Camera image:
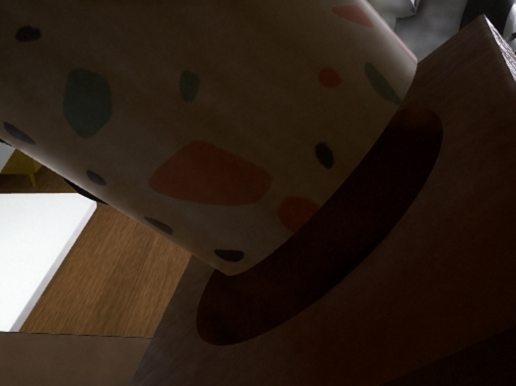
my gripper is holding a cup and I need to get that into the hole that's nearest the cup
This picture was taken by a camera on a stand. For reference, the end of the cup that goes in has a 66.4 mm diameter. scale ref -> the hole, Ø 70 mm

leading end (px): [311, 166]
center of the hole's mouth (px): [305, 221]
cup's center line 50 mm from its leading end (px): [127, 15]
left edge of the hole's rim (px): [195, 323]
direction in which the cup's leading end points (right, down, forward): [0.78, 0.61, 0.13]
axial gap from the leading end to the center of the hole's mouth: 8.9 mm
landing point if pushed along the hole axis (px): [338, 194]
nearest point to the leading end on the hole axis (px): [278, 194]

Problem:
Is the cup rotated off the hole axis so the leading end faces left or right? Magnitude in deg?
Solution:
right, 6.4°

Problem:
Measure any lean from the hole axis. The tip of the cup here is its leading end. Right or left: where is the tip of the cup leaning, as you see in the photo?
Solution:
right

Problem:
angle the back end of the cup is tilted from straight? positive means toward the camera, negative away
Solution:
-4.7°

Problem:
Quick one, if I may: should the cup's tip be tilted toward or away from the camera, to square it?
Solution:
Away

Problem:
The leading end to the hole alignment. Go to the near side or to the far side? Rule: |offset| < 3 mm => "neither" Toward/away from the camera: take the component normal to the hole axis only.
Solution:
neither

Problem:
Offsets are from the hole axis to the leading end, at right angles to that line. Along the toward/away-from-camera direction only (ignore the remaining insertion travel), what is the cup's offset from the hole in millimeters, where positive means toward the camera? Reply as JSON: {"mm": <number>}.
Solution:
{"mm": 2.2}
